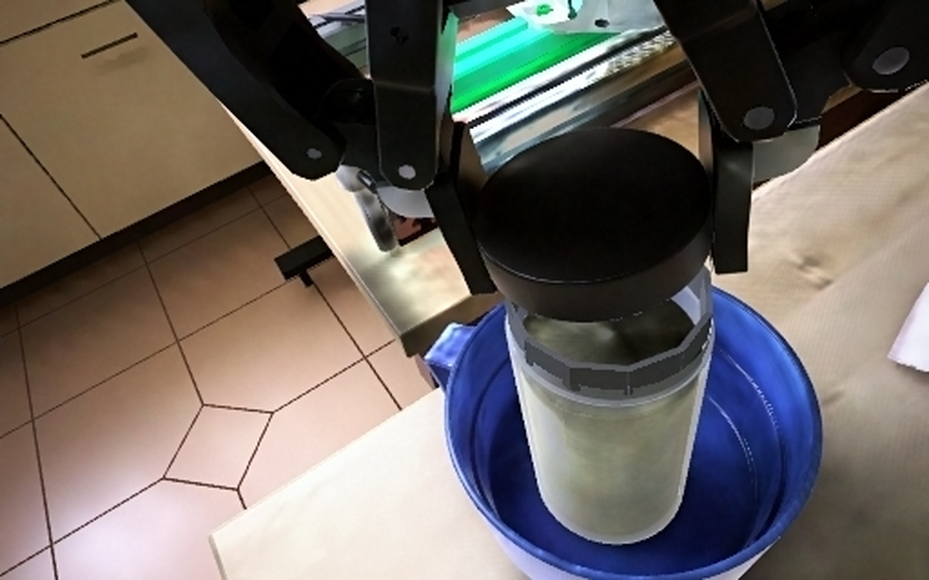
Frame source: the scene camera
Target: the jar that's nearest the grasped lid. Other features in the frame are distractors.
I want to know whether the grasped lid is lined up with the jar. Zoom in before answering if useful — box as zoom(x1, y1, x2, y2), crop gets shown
zoom(430, 120, 830, 520)
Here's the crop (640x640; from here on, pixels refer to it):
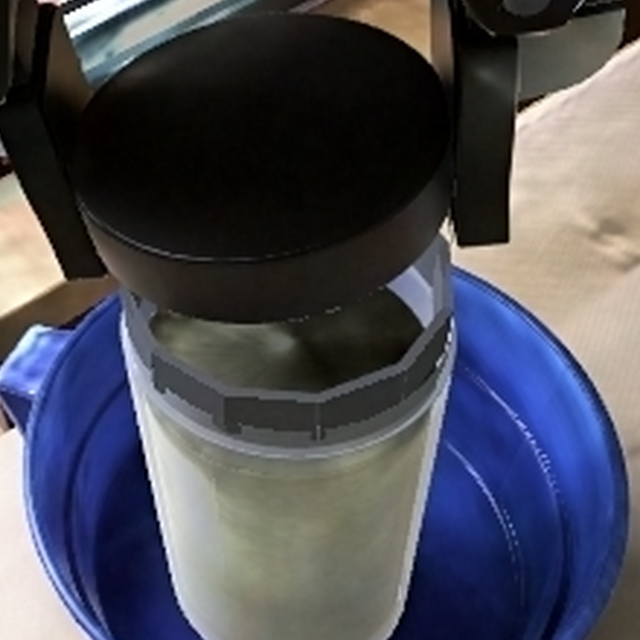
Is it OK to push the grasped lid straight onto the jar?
Not yet. Tilt the grasped lid's upper end 7.4° right, pivoting on its leading end. Shift the grasped lid 2.9 mm right and 11.9 mm toward the camera. Then guide it straight on.
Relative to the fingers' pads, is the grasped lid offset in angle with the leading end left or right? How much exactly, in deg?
0.1° left
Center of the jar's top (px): (282, 267)
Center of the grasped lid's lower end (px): (262, 188)
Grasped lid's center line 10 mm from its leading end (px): (251, 138)
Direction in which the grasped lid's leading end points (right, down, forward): [0.29, 0.63, 0.72]
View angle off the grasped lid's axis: 45.0°
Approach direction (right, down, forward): [0.16, 0.66, 0.73]
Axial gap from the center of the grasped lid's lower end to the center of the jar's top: 4.2 mm
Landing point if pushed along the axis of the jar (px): (262, 208)
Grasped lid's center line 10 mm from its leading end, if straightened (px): (261, 136)
